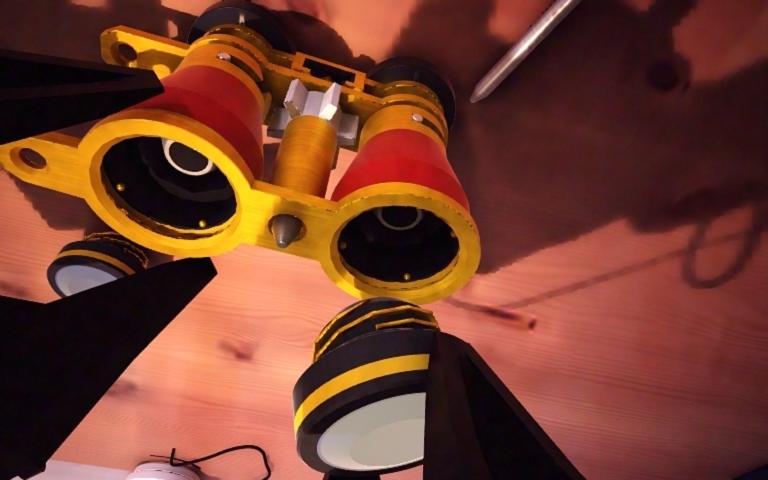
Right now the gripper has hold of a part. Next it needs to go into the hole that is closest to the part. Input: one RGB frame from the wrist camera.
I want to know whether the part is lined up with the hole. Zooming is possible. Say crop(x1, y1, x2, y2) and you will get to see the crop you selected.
crop(240, 150, 570, 480)
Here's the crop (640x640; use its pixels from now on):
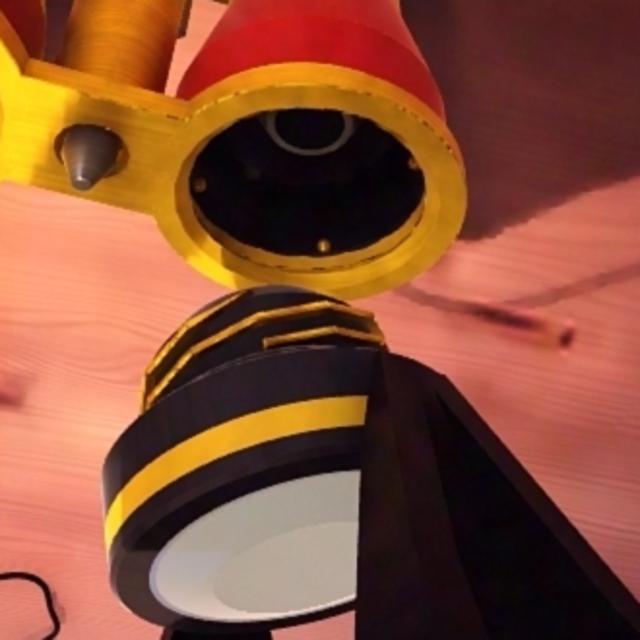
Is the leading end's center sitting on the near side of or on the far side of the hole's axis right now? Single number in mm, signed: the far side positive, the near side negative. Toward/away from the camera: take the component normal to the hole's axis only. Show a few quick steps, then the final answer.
Leading end at [256, 339], hole at [305, 206]
Gap along the axis ≈ 23.5 mm
Pushed straight in, it lands at [266, 229]
Its miss has a component of 25.0 px to the far side
Scale that way ≈ 3.93 px/mm
Offset = 25.0 / 3.93 = 6.4 mm
So: +6.4
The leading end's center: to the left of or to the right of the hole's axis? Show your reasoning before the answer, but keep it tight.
Leading end at [256, 339], hole at [305, 206]
Gap along the axis ≈ 23.5 mm
Pushed straight in, it lands at [266, 229]
Its miss has a component of 37.8 px left
Scale that way ≈ 5.8 px/mm
Offset = 37.8 / 5.8 = 6.5 mm
So: left
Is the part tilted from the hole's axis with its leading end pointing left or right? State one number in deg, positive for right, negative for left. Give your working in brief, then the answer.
Leading end at [256, 339]
30 mm back along its center line: [298, 517]
If it were straight, that would be at [240, 521]
The difference has a component of 57.6 px right
At about 7.33 px/mm, that's 57.6 / 7.33 = 7.9 mm
Its tail end leans asin(7.9 / 30) = 15° that way, so its leading end points left
So: -15
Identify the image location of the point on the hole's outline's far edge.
[298, 287]
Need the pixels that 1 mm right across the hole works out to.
5.9
